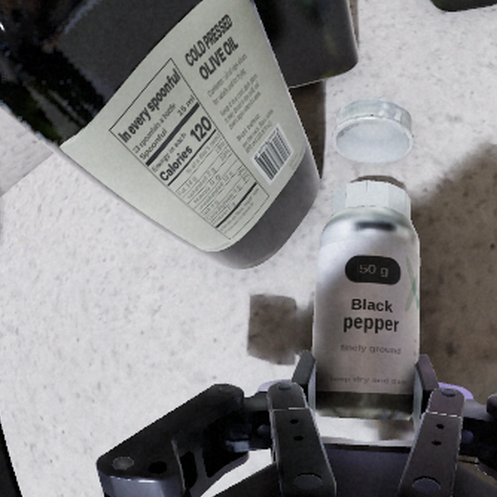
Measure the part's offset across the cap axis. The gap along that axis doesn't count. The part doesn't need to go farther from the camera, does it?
Yes, it does.
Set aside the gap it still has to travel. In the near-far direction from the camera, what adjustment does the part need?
Move it farther from the camera.
